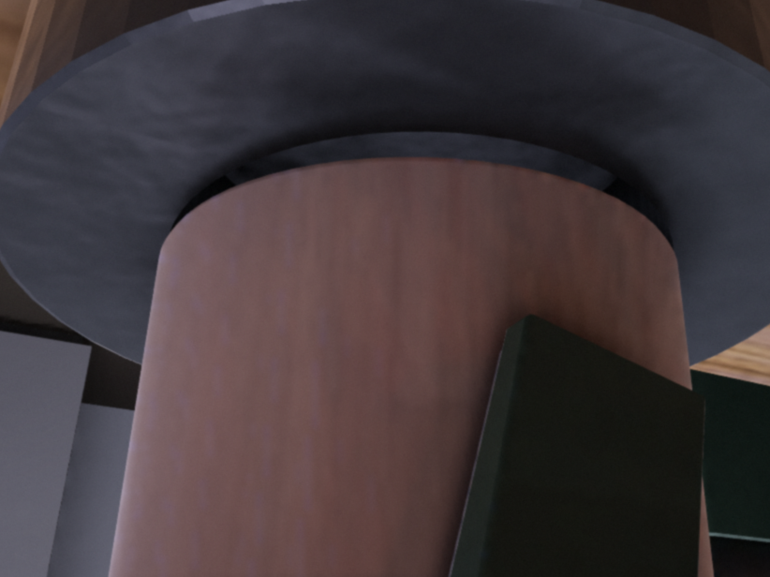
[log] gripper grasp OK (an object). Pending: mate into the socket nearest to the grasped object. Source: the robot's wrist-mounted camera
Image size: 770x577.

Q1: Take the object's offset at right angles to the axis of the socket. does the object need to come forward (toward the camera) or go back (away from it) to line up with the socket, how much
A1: back, 7 mm
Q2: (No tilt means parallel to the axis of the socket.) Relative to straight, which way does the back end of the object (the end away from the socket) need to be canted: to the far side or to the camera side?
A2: Camera side
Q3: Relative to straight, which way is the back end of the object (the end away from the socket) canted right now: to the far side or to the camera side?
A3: Far side
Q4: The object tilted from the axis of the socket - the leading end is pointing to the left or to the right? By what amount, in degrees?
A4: right, 1°
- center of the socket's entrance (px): (422, 278)
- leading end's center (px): (420, 285)
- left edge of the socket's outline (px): (172, 278)
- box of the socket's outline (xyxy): [166, 131, 673, 372]
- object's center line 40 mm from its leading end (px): (415, 552)
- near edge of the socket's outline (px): (423, 131)
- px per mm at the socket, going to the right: 6.0
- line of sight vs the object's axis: 67°
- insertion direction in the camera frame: [-0.02, -0.86, 0.52]
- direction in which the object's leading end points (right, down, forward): [0.00, -0.89, 0.46]
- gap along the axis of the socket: 5 mm
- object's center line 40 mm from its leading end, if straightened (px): (419, 549)
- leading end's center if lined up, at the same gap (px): (422, 305)
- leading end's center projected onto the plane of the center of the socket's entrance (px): (421, 258)
